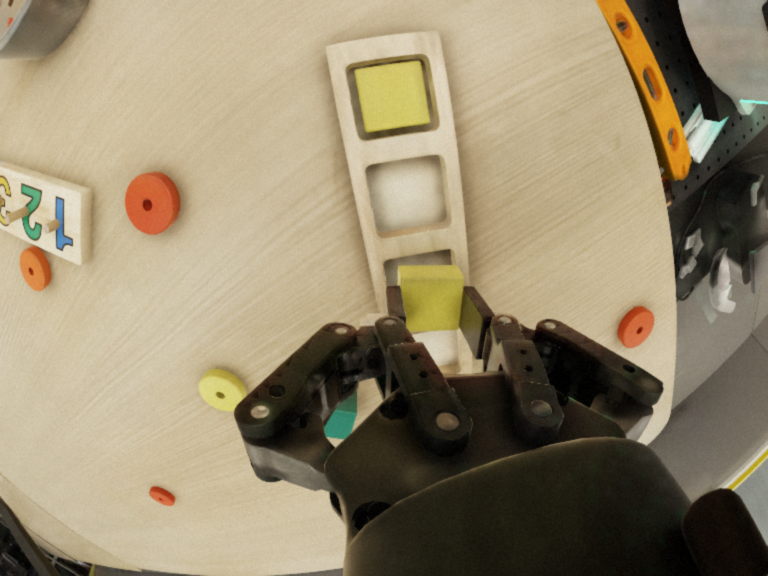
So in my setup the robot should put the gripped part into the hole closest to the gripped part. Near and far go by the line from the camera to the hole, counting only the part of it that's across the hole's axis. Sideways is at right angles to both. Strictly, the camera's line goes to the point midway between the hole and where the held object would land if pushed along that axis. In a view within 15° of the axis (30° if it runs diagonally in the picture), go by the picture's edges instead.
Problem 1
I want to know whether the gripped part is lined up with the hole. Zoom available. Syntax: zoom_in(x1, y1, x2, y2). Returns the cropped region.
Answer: zoom_in(350, 200, 490, 340)
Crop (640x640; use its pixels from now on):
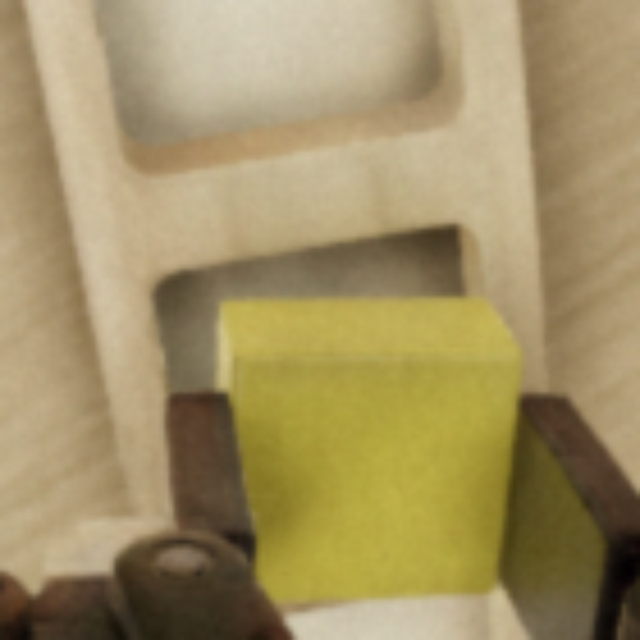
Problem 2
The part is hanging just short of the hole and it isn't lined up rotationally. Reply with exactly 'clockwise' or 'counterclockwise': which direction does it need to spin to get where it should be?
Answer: counterclockwise
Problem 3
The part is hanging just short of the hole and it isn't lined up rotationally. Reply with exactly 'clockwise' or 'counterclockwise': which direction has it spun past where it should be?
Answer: clockwise
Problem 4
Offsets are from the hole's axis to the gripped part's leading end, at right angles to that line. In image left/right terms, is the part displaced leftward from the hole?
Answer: No
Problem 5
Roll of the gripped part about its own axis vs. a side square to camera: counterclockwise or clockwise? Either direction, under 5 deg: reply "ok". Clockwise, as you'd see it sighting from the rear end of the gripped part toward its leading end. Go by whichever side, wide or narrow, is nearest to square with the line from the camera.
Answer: clockwise
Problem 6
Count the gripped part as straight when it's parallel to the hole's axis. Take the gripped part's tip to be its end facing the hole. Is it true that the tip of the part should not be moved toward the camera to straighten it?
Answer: No
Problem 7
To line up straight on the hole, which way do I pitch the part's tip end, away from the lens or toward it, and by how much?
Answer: Toward the lens, 3°
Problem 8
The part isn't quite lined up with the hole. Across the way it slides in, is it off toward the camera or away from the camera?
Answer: away
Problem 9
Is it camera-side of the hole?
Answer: No.
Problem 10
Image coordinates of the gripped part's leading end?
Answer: (348, 418)
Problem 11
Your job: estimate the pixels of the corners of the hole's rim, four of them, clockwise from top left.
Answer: (145, 277), (478, 219), (499, 502), (197, 557)
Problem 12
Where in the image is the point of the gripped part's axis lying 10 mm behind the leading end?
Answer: (362, 455)
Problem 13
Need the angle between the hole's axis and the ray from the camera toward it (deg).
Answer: 29
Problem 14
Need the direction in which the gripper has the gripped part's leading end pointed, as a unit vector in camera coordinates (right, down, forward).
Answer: [-0.05, -0.41, 0.91]
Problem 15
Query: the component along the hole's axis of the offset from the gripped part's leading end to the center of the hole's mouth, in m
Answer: 0.0049
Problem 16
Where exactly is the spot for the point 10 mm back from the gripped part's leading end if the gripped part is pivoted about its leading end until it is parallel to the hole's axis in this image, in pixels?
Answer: (363, 459)
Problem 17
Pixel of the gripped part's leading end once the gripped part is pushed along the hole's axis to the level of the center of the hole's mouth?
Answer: (341, 400)
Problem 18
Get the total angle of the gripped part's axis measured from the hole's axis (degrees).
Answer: 3
